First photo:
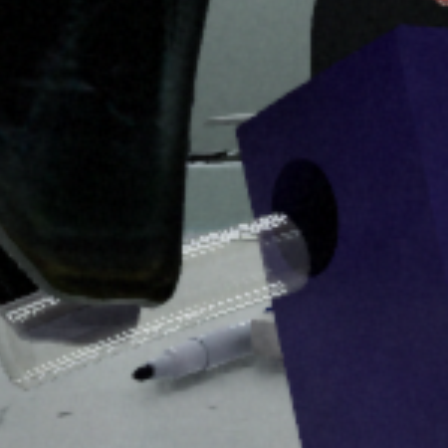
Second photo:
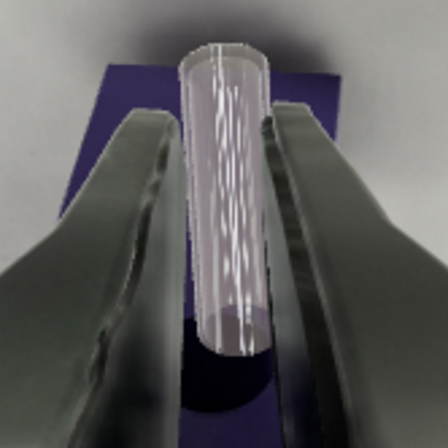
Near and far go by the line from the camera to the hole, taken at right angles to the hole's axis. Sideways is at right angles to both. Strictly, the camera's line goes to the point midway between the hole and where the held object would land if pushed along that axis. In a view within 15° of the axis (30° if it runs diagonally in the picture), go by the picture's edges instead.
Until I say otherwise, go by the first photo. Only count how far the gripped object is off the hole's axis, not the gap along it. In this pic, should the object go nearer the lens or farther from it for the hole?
Nearer
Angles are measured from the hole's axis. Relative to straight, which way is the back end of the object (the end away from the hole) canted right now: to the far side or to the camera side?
Camera side
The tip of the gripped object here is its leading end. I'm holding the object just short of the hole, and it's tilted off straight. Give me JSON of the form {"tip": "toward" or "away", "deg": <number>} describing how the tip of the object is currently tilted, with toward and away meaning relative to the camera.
{"tip": "away", "deg": 3}
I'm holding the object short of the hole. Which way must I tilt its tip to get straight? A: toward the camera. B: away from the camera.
A
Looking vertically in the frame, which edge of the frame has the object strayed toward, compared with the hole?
The bottom edge
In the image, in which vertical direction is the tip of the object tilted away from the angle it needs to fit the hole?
Up
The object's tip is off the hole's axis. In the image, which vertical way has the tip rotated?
Up
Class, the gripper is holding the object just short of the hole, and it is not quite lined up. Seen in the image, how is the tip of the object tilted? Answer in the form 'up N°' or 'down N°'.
up 8°
